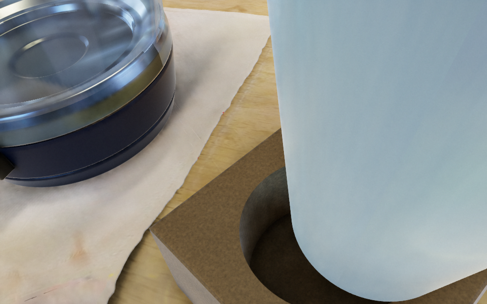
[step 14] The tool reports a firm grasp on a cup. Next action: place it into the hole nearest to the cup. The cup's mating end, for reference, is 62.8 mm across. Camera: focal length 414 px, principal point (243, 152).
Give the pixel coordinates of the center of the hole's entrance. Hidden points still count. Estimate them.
(330, 224)
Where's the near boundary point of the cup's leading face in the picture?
(365, 299)
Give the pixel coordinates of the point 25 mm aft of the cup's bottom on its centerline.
(394, 179)
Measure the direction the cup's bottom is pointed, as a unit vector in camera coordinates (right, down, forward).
[0.01, 0.58, 0.81]
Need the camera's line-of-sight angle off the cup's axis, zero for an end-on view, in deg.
30.6
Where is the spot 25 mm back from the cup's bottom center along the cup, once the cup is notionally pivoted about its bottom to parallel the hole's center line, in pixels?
(381, 168)
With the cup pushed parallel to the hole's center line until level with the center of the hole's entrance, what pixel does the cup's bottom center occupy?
(369, 238)
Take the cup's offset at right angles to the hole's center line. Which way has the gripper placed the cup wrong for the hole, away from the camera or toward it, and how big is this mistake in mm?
Toward the camera, 3.3 mm.
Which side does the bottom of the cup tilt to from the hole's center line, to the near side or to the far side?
Far side
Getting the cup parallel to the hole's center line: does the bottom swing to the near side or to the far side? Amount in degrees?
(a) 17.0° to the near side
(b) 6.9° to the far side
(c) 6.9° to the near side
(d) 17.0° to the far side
c
